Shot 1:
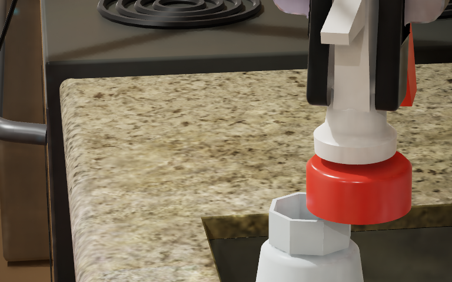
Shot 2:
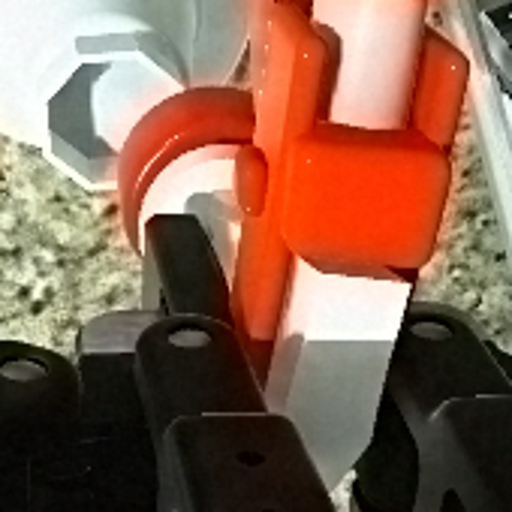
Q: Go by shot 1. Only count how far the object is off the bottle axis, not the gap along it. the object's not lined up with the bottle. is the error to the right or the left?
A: to the right
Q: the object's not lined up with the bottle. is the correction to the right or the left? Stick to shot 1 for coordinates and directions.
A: to the left
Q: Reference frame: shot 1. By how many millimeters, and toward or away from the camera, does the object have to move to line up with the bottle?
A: 10 mm away from the camera.
